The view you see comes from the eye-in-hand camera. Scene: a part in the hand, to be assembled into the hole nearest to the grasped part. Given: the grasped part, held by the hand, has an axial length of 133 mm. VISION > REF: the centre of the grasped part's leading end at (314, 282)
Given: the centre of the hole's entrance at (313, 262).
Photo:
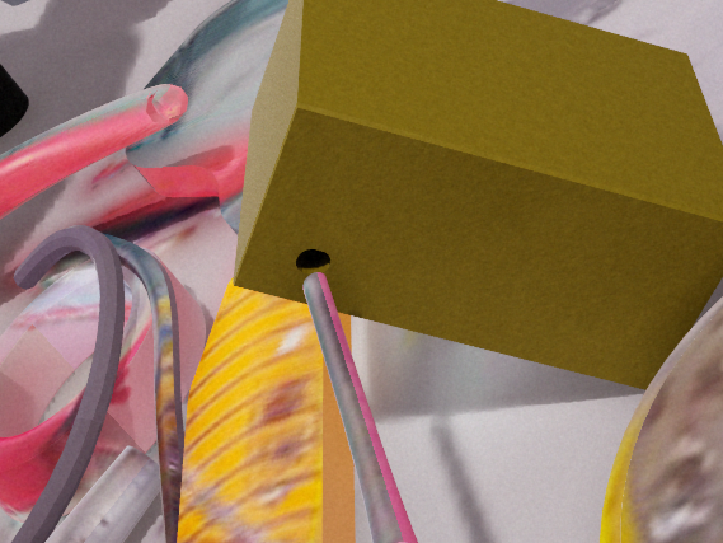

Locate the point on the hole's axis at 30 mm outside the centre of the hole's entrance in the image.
(308, 405)
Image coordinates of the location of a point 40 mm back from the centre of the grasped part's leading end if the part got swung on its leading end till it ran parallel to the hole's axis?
(306, 491)
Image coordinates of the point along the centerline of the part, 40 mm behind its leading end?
(382, 472)
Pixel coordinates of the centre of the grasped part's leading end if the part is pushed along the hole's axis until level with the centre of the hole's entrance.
(315, 260)
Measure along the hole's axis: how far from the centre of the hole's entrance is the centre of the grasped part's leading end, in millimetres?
5.1 mm
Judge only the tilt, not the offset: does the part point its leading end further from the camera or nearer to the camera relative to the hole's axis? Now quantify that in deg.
further, 4°
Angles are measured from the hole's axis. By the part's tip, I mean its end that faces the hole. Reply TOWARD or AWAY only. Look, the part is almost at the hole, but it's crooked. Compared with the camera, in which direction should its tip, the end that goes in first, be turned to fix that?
TOWARD
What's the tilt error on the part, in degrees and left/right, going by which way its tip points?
13° left
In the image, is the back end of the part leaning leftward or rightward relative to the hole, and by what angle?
Rightward, 13°
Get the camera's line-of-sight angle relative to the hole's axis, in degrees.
39°
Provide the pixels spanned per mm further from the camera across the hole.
5.2
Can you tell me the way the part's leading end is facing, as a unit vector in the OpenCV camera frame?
[-0.18, -0.49, 0.85]
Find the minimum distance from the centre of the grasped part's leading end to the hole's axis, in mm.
0.4 mm
